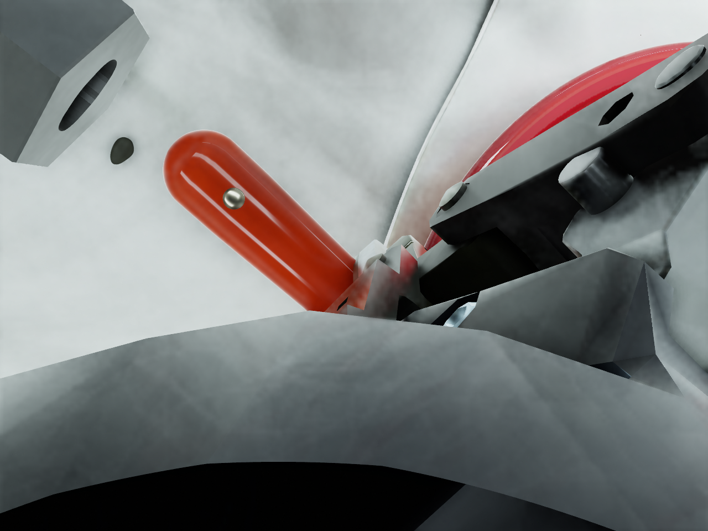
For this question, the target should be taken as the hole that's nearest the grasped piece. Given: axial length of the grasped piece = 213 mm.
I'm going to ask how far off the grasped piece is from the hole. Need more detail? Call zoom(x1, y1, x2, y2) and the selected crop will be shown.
zoom(0, 0, 400, 400)
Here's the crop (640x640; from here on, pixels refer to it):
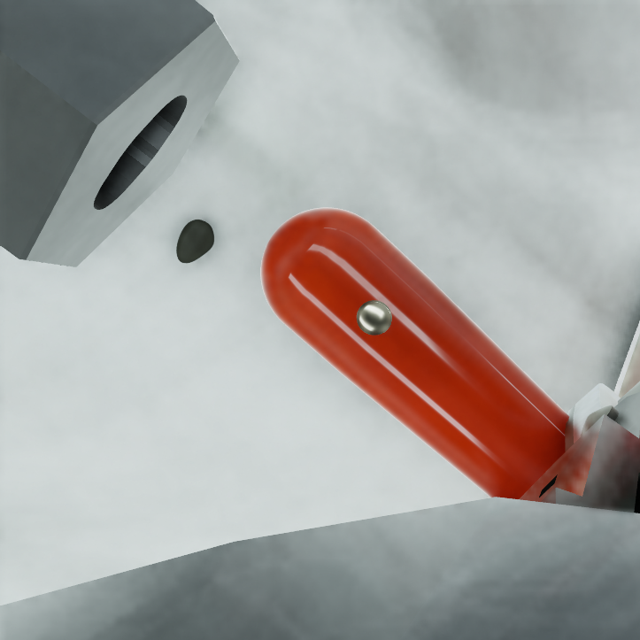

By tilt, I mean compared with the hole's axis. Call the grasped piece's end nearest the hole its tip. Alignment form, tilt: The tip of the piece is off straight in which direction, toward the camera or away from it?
The tip is off straight by 6° toward the camera.

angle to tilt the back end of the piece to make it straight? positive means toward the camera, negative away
+6°

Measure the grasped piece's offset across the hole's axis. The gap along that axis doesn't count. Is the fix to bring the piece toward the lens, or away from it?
Away from the lens, 2 mm.

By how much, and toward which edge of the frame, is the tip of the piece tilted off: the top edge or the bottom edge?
4° toward the top edge

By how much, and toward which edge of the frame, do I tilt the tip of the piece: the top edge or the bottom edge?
4° toward the bottom edge
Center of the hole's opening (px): (140, 152)
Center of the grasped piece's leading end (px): (277, 228)
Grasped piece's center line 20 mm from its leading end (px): (392, 331)
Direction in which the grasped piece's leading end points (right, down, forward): [-0.70, -0.65, -0.28]
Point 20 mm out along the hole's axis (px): (268, 251)
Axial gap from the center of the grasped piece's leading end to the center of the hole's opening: 19 mm
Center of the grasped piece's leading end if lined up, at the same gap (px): (264, 248)
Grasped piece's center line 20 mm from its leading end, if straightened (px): (400, 323)
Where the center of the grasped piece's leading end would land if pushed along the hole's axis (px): (152, 131)
